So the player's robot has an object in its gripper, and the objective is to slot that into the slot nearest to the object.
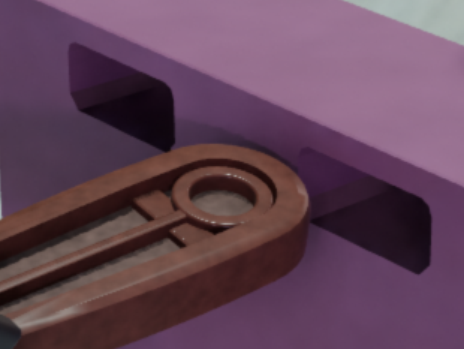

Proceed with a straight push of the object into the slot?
No. Tilt the object's tail end 2° to the near side, pivoting on its leading end. Turn it 12° counterclockwise, as seen from its tail end. Shift the object 7 mm toward the bottom of the picture and 12 mm to the near side. Then guide it straight in.

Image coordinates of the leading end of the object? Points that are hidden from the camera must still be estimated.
(288, 188)

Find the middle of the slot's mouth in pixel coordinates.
(362, 209)

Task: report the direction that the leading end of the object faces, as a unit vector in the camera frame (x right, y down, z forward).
[0.71, -0.32, 0.63]

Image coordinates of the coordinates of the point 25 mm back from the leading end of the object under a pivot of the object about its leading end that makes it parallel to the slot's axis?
(165, 233)

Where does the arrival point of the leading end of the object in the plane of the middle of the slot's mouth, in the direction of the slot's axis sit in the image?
(301, 184)
